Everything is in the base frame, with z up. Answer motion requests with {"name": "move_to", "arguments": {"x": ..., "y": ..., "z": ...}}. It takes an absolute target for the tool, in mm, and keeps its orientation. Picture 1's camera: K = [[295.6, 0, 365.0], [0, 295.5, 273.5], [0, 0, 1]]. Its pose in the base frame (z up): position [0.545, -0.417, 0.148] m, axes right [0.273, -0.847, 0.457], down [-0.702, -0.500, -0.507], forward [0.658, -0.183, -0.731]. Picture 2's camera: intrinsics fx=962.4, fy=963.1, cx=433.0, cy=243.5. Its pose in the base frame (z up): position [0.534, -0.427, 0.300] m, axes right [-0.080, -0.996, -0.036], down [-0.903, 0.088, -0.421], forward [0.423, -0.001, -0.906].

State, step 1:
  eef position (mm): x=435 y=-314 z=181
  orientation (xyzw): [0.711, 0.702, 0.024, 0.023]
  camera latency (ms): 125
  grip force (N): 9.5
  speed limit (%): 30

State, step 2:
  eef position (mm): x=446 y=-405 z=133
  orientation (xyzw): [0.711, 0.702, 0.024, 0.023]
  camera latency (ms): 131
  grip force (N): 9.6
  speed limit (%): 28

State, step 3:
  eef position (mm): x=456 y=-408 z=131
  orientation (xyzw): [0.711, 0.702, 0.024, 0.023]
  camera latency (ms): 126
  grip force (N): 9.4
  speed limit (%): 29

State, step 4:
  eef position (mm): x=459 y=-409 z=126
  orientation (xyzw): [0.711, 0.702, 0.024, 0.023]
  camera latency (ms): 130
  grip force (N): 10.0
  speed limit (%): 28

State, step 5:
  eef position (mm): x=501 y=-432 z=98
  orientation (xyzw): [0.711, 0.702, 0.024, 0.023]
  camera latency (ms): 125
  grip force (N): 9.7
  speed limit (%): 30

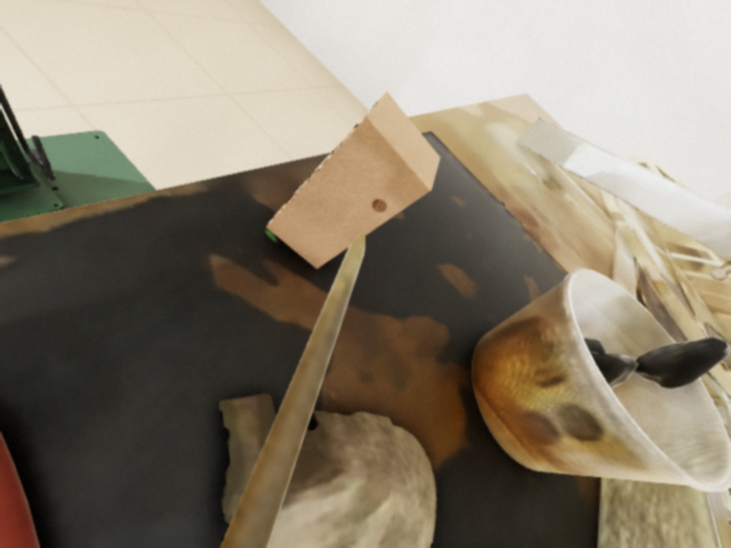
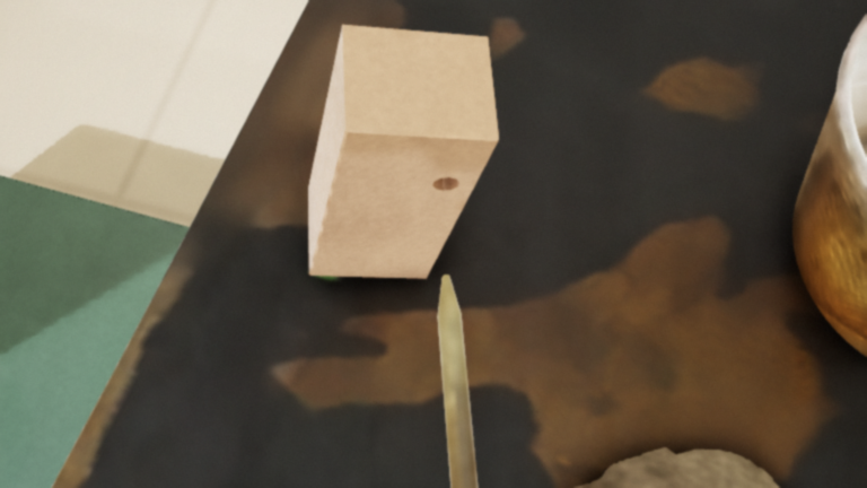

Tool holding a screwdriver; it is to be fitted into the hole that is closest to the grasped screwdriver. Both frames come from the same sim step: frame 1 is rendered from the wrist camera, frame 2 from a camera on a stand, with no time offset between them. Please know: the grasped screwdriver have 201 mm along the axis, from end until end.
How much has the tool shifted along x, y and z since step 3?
x=45 y=-24 z=-33
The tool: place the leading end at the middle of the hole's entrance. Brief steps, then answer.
Now at x=501 y=-432 z=98
Move by x=30 y=-3 z=-6
x: 501 + 30 = 531
y: -432 - 3 = -435
z: 98 - 6 = 92
=> {"name": "move_to", "arguments": {"x": 531, "y": -435, "z": 92}}
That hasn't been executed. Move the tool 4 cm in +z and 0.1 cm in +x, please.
{"name": "move_to", "arguments": {"x": 502, "y": -432, "z": 138}}
